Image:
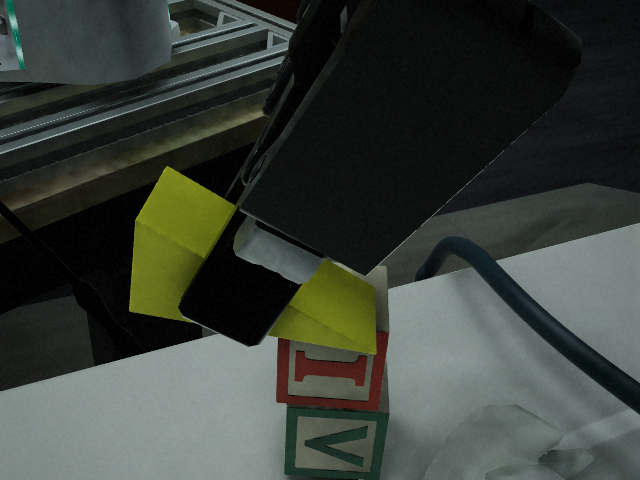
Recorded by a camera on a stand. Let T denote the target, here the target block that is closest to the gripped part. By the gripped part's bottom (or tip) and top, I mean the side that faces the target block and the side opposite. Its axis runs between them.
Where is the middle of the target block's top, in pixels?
(335, 292)
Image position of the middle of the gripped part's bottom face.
(260, 299)
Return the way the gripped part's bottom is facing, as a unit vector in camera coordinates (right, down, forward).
[-0.17, 0.85, 0.50]
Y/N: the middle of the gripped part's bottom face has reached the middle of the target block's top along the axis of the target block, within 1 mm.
No
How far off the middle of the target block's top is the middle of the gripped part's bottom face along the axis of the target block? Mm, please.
6.9 mm
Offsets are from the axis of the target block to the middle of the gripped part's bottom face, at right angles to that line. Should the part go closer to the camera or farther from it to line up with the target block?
Farther
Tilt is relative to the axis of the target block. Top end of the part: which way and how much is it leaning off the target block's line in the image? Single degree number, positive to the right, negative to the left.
6°
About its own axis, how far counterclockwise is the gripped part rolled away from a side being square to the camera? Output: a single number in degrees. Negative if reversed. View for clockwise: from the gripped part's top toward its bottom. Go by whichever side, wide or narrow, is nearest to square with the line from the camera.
-2
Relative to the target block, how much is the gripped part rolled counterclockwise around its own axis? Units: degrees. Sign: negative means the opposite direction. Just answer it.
-1
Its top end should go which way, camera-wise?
Toward the camera.
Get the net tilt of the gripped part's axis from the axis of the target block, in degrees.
7
